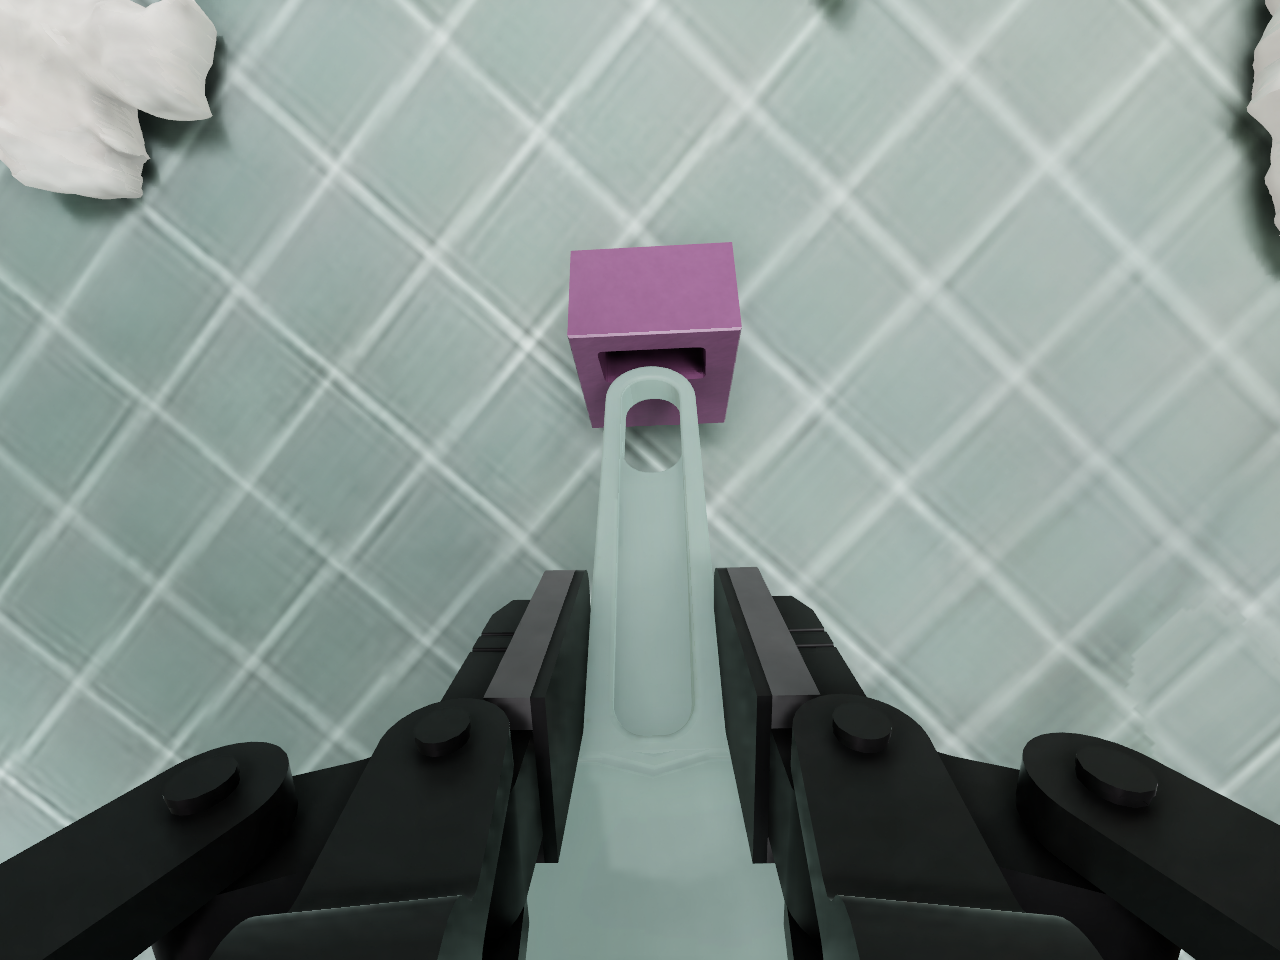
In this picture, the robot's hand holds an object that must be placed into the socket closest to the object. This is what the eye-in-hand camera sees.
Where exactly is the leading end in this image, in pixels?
(652, 376)
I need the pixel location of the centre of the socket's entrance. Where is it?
(653, 365)
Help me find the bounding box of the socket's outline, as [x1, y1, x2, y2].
[597, 346, 707, 382]
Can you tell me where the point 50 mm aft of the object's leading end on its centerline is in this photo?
(653, 567)
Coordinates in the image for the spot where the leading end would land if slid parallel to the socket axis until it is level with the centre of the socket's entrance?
(652, 372)
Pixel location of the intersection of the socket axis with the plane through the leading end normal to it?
(653, 369)
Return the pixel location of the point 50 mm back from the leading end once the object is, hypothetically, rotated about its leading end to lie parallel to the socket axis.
(659, 582)
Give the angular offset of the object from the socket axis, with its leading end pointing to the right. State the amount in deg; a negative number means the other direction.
1.2
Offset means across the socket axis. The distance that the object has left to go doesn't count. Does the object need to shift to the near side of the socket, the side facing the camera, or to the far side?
near
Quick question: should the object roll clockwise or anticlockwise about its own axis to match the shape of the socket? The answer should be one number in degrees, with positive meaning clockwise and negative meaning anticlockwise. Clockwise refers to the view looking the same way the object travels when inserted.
-0.6
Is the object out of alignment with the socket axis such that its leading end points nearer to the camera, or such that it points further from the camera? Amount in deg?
further, 10.3 degrees
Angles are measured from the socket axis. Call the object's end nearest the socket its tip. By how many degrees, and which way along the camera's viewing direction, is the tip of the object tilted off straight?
10.3° away from the camera
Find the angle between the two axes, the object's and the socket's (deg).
10.4 degrees
